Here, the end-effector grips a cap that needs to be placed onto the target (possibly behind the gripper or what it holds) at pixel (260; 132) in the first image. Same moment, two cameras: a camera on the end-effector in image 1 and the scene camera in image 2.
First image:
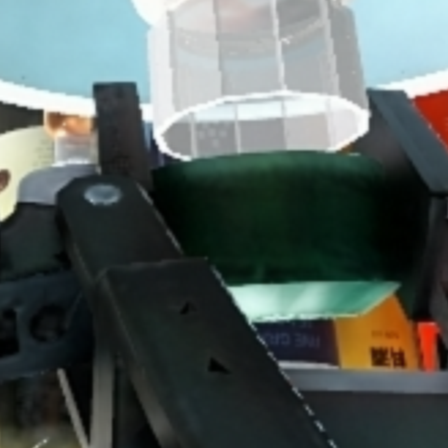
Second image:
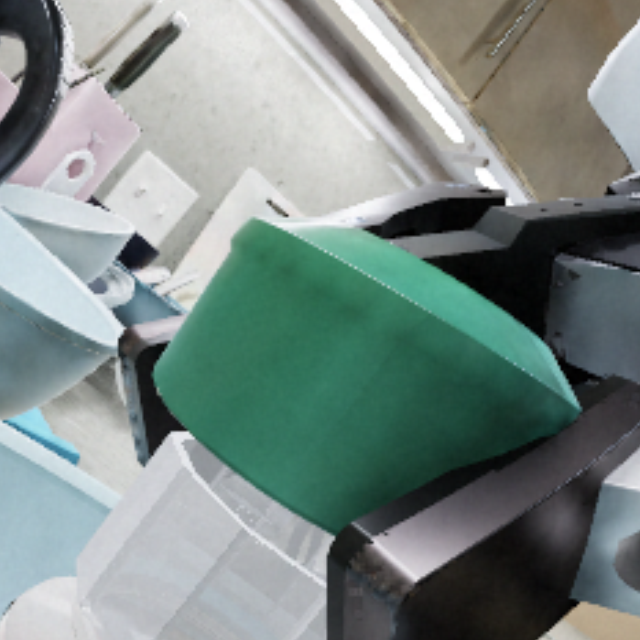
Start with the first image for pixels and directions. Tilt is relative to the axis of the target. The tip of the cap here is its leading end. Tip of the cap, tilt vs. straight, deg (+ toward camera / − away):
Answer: 7°
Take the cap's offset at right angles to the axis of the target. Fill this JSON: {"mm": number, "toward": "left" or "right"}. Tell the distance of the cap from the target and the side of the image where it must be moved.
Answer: {"mm": 1.9, "toward": "right"}
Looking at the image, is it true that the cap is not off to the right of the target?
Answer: Yes
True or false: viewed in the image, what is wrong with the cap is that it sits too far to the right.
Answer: False
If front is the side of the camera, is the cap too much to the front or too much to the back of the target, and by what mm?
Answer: Too much to the back, 2.0 mm.
